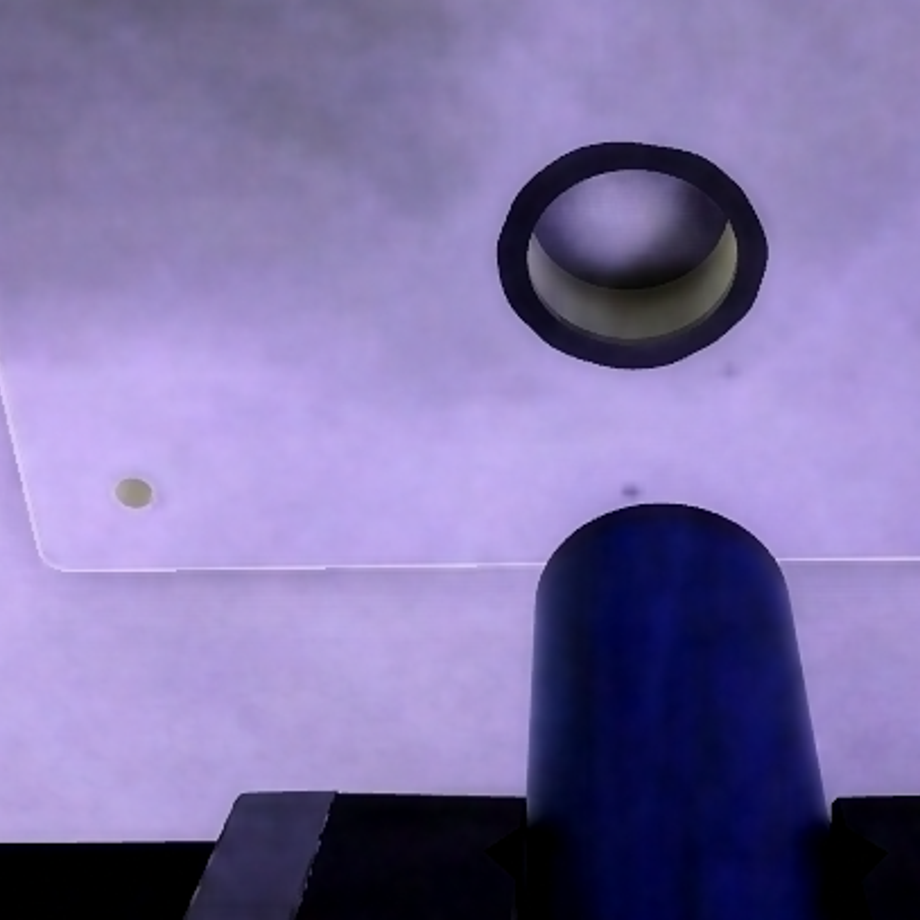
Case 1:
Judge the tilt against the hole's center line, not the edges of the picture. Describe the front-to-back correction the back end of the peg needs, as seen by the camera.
Leaning away from the camera

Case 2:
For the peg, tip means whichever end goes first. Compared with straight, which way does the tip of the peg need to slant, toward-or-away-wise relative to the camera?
Toward the camera

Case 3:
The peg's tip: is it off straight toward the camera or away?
Away, by 7.4°.

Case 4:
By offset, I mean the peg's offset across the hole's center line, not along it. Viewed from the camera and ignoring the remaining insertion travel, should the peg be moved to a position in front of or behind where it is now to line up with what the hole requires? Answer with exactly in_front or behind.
in_front
